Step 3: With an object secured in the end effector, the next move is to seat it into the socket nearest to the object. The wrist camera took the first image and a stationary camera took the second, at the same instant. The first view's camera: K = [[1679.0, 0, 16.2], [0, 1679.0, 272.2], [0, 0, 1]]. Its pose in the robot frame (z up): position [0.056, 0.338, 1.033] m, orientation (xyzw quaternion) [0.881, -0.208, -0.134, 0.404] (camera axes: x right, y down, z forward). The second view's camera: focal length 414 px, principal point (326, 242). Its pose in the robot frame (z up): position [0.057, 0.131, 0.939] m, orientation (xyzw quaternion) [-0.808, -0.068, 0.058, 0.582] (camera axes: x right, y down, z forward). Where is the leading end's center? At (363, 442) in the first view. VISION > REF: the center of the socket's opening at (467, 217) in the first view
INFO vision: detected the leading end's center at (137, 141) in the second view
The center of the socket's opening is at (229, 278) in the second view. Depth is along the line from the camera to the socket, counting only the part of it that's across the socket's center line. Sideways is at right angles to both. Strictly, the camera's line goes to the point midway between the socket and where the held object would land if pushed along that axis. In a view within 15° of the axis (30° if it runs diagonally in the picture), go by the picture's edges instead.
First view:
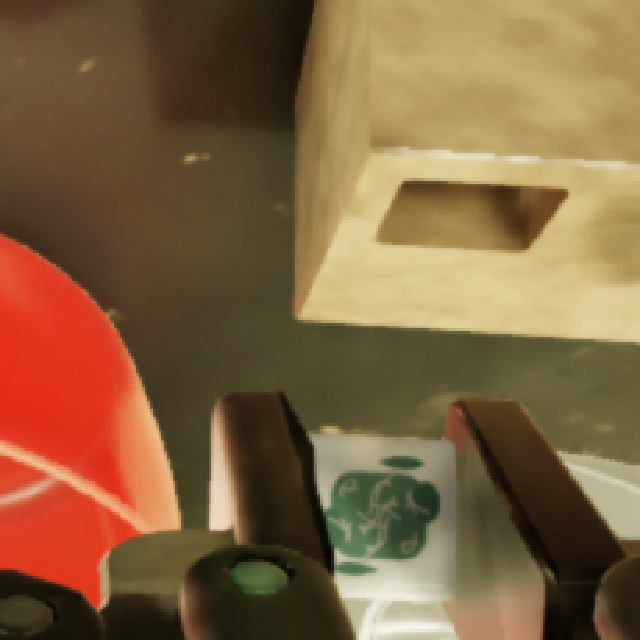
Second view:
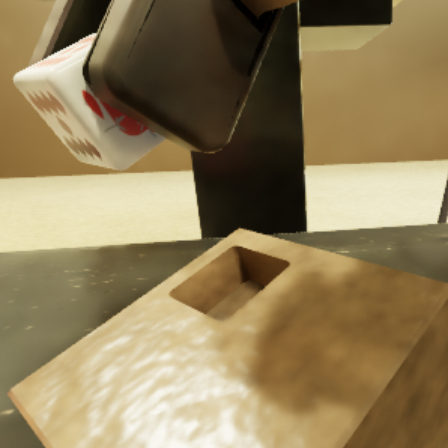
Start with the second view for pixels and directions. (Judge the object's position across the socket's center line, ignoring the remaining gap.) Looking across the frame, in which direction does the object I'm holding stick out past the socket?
To the left.
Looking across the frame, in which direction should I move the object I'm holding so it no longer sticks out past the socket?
To the right.
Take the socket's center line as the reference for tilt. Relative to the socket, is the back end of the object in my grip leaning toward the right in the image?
No
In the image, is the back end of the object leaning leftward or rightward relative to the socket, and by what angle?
Leftward, 9°
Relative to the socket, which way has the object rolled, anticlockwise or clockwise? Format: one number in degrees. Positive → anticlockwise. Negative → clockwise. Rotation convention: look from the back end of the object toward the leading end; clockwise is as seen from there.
0
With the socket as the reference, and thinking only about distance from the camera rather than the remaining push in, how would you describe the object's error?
Further from the camera than the target
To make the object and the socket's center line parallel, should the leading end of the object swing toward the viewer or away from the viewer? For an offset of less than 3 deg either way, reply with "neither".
toward
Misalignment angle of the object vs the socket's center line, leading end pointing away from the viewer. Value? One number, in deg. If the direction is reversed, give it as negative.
6
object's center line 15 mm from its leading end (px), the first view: (361, 589)
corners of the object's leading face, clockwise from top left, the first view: (274, 444), (298, 430), (460, 439), (423, 452)
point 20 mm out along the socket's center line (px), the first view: (472, 392)
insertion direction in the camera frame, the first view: [0.07, -0.93, 0.37]
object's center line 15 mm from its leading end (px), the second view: (77, 55)
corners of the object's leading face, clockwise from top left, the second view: (79, 164), (149, 116), (198, 118), (122, 174)
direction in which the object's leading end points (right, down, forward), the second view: [0.31, 0.71, 0.64]
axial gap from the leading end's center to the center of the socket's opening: 0.026 m
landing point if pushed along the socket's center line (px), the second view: (195, 264)
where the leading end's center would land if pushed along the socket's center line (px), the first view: (362, 209)
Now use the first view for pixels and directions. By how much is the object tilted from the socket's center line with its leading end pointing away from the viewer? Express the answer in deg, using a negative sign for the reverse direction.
-11
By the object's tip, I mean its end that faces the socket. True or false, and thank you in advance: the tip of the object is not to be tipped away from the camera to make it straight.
False
